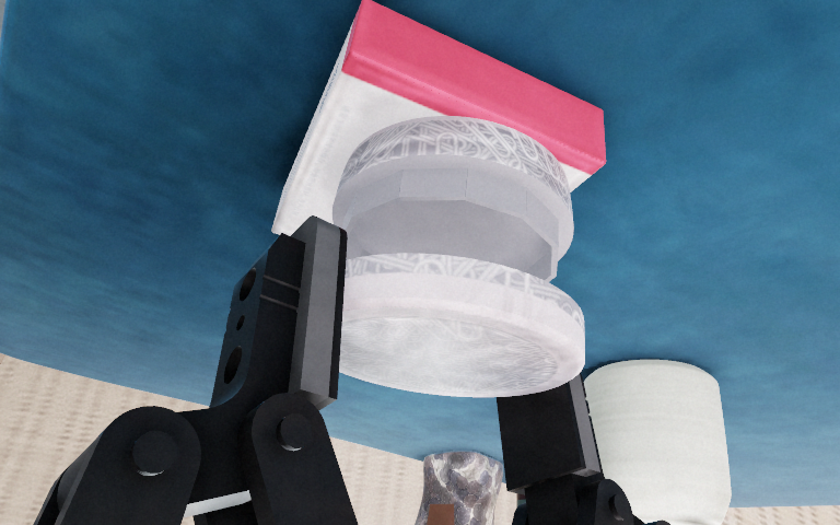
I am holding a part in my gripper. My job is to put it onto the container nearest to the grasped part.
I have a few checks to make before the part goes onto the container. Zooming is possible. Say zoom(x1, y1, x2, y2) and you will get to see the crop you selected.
zoom(170, 5, 690, 525)
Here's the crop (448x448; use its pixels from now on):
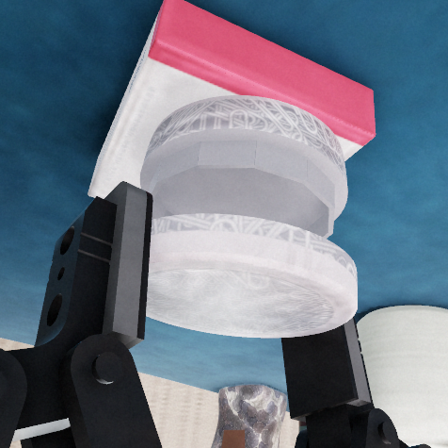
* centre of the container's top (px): x=239, y=220
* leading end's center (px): x=233, y=270
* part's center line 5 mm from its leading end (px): x=231, y=288
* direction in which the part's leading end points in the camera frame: [0.12, -0.89, 0.45]
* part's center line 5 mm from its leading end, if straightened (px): x=231, y=287
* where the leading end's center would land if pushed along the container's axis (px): x=239, y=205

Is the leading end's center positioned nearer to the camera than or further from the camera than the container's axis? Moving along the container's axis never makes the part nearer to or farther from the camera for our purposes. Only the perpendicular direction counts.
nearer

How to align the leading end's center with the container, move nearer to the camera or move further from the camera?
further

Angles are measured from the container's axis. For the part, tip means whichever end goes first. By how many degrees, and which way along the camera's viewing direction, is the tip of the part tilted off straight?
3° toward the camera

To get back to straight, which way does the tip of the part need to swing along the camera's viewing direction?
Away from the camera
